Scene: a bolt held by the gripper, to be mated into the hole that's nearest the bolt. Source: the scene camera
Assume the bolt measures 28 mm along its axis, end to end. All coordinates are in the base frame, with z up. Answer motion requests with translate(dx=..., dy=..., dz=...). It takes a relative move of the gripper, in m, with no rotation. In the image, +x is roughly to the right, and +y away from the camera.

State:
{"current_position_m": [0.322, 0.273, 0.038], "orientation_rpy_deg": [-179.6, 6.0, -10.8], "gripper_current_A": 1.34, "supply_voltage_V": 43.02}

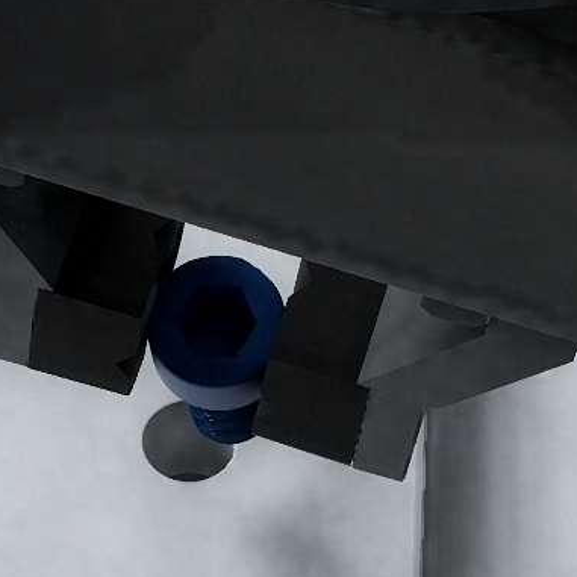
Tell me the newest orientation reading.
[-179.6, 6.0, -10.8]
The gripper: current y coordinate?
0.273
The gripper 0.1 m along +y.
translate(dx=0.000, dy=0.100, dz=0.000)
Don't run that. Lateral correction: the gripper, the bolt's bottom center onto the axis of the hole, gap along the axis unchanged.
translate(dx=-0.004, dy=0.001, dz=0.000)
